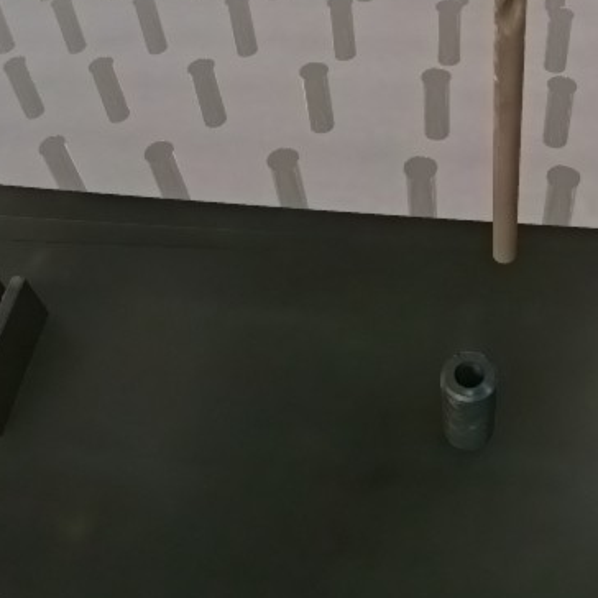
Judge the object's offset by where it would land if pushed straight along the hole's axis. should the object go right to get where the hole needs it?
no
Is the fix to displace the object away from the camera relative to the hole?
No
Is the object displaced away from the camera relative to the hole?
Yes
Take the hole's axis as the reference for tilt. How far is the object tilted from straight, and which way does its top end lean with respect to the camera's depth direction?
2 degrees, top end toward the camera
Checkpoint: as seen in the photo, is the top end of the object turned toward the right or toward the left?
left
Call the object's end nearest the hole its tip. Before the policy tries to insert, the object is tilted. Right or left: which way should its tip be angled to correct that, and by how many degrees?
Left, 2 degrees
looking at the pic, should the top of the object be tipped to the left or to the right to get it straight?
right
